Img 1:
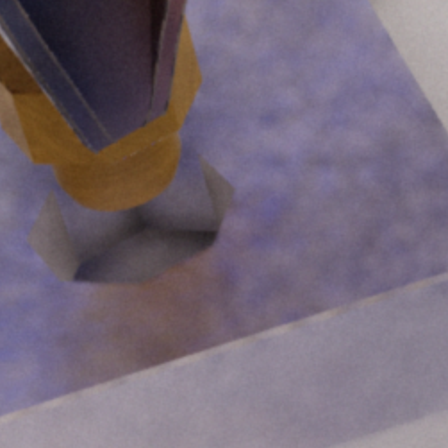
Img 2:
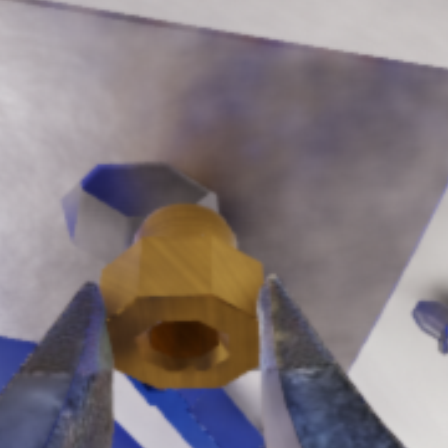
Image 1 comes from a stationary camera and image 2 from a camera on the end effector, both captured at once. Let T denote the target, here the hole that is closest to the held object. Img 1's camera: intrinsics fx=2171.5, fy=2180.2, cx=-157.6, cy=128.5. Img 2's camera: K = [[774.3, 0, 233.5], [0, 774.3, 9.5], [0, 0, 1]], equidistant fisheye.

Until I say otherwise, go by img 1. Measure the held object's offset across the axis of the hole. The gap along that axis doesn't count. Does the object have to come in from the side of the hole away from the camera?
Yes
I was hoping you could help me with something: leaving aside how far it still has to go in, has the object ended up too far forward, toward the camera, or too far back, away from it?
back
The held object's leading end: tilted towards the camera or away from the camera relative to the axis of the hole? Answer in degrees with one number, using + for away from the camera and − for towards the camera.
-0.6
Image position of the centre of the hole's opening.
x=129, y=214
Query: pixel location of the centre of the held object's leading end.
x=122, y=176
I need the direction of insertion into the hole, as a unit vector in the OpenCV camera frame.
[0.32, 0.77, 0.55]
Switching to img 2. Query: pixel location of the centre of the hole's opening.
x=141, y=220
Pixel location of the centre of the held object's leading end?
x=185, y=232
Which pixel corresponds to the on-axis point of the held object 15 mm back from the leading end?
x=184, y=308
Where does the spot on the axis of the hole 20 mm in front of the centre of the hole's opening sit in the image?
x=132, y=322
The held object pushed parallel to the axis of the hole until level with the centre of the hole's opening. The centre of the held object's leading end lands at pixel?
x=185, y=230
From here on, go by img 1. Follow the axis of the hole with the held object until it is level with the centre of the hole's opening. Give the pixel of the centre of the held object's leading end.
x=123, y=179
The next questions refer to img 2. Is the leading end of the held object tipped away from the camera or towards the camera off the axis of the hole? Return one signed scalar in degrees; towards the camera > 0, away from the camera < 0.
+1.1
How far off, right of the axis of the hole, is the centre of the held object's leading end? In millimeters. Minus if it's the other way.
+7.0
